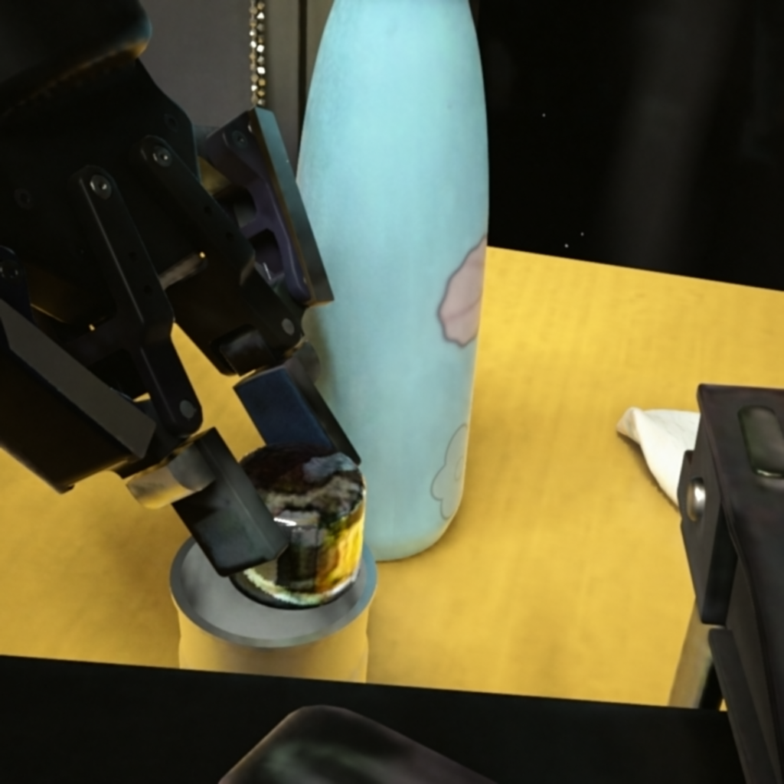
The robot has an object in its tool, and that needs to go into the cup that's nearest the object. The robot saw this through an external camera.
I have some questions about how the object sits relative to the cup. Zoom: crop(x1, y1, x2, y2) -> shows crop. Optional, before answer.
crop(100, 380, 490, 770)
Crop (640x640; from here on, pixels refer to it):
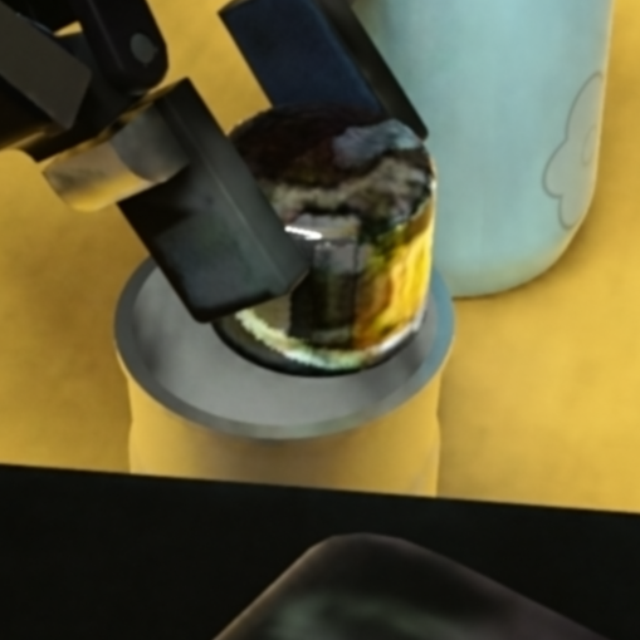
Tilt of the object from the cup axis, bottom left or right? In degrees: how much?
0°
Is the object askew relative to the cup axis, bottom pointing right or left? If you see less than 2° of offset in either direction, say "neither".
neither
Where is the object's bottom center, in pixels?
x=316, y=304
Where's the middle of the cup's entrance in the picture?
x=285, y=319
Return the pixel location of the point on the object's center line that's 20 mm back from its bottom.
x=318, y=212
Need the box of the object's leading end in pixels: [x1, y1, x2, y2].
[205, 234, 426, 381]
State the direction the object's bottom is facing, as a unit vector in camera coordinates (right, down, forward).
[-0.05, 0.83, 0.55]
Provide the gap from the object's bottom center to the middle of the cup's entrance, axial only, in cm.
0.27
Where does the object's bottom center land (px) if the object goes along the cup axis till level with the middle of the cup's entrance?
x=316, y=316
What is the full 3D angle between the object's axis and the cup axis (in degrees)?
1
